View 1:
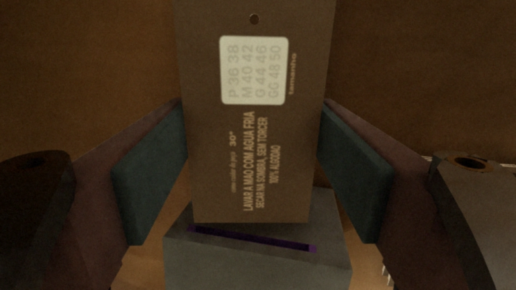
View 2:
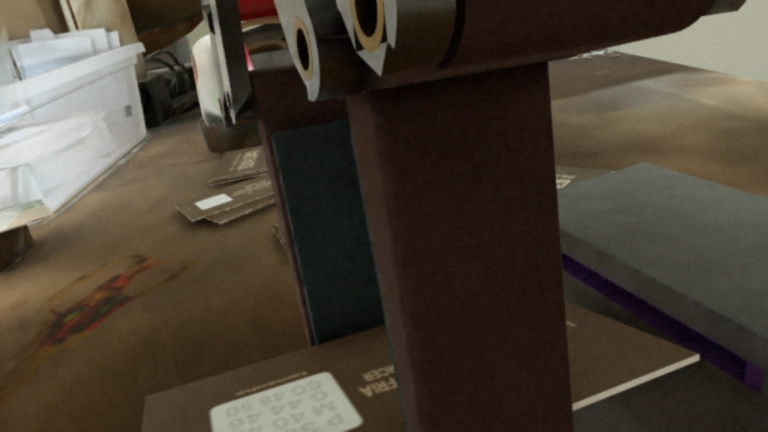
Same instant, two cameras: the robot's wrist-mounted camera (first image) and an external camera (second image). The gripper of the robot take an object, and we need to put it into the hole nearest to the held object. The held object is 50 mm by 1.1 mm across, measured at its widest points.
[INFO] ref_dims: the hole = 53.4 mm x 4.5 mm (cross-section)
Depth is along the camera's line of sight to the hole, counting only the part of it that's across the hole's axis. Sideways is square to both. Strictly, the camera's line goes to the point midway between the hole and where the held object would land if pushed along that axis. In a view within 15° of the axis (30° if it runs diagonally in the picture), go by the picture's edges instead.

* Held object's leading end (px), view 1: [251, 221]
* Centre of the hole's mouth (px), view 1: [250, 238]
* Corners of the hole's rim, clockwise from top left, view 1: [195, 225], [309, 244], [309, 251], [192, 231]
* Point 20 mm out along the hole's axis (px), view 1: [253, 200]
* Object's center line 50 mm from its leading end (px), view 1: [253, 112]
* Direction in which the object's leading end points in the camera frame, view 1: [-0.02, 0.91, 0.41]
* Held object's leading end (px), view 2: [592, 314]
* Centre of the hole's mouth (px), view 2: [628, 301]
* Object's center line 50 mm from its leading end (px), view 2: [363, 391]
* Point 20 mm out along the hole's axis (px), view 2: [546, 332]
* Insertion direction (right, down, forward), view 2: [0.93, -0.27, 0.26]
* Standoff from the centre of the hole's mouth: 9 mm
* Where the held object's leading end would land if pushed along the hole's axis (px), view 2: [628, 300]
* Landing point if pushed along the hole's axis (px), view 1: [250, 238]

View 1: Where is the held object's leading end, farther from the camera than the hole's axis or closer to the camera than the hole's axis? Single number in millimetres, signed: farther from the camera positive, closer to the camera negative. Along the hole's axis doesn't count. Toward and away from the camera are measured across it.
0

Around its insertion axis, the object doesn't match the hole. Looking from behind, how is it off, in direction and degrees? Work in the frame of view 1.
Counter-clockwise by 11°

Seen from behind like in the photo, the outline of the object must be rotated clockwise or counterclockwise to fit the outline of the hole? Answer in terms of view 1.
clockwise

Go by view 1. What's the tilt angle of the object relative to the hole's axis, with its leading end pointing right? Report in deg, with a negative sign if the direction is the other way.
3

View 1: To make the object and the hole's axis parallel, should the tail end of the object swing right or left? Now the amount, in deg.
Right, 3°

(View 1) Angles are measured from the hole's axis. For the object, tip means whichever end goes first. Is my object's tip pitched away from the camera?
Yes.

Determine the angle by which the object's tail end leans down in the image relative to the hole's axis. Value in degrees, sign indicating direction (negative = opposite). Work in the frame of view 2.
-2
